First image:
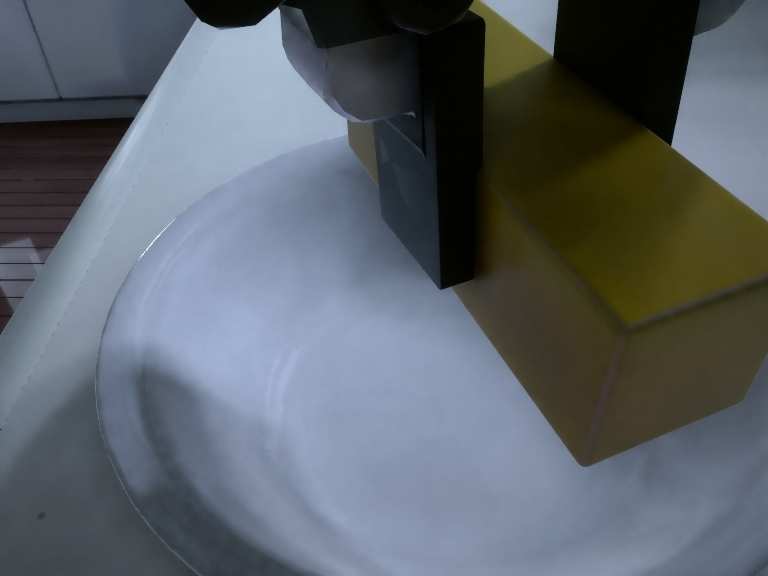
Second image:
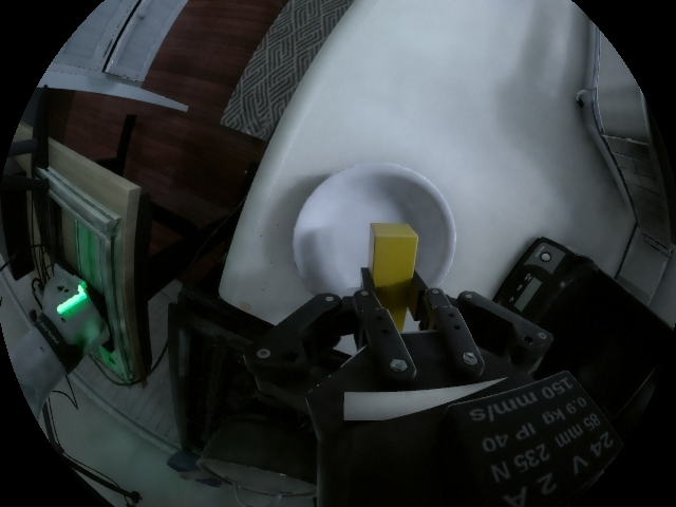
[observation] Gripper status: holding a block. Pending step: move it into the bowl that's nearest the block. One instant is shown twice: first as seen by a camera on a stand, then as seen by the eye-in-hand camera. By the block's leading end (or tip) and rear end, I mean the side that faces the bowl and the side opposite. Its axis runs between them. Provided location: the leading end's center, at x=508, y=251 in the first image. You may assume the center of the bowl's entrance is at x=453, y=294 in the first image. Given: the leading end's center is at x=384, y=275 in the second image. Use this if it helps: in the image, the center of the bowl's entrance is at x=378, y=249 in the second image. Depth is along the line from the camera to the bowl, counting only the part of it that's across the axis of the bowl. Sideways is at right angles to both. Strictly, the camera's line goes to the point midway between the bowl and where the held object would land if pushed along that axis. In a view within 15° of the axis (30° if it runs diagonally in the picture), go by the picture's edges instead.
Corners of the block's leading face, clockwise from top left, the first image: x=347, y=147, x=465, y=117, x=746, y=403, x=581, y=473
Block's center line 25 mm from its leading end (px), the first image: x=526, y=120
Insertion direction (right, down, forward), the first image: [0.04, 0.74, 0.67]
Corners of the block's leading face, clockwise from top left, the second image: x=369, y=222, x=407, y=223, x=395, y=317, x=364, y=318
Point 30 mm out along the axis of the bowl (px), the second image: x=384, y=264
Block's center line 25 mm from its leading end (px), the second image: x=390, y=293
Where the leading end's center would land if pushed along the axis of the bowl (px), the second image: x=380, y=264
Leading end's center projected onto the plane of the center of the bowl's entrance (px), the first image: x=501, y=332
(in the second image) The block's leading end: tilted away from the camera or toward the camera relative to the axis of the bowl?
Toward
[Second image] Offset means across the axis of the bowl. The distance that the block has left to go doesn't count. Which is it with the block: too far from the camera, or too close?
Too far from the camera, 13.3 mm.
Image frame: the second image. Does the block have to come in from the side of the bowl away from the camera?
Yes
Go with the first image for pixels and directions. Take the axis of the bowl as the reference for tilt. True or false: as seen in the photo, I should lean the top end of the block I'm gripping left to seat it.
True
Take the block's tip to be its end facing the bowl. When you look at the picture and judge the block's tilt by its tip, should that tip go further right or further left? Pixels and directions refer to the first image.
The tip should go further right.
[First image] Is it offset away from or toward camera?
Toward
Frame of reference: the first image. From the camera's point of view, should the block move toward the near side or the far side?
Toward the far side.
